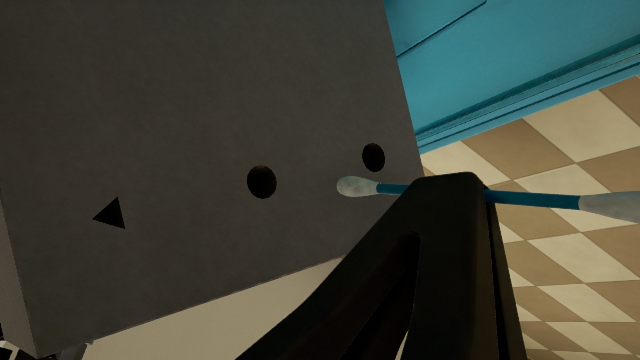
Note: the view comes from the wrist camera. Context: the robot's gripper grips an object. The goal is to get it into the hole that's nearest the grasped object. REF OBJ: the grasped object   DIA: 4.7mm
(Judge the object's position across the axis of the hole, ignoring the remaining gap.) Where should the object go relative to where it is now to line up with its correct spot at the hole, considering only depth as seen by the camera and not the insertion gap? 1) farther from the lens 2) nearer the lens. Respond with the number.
2

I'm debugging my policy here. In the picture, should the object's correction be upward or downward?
Upward

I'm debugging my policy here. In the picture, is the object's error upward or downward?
Downward

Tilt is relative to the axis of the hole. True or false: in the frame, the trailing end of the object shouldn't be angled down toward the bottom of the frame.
True

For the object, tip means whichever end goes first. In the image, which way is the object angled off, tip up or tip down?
Tip up
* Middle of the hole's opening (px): (262, 181)
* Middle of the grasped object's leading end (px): (339, 185)
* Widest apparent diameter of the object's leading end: 17 px
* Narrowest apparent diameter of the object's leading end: 13 px
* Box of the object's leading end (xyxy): [332, 176, 346, 193]
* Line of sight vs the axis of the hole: 30°
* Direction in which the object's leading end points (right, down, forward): [-0.58, -0.04, 0.81]
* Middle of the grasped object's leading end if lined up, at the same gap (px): (317, 166)
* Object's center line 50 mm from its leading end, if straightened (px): (513, 146)
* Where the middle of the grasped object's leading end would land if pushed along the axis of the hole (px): (282, 198)
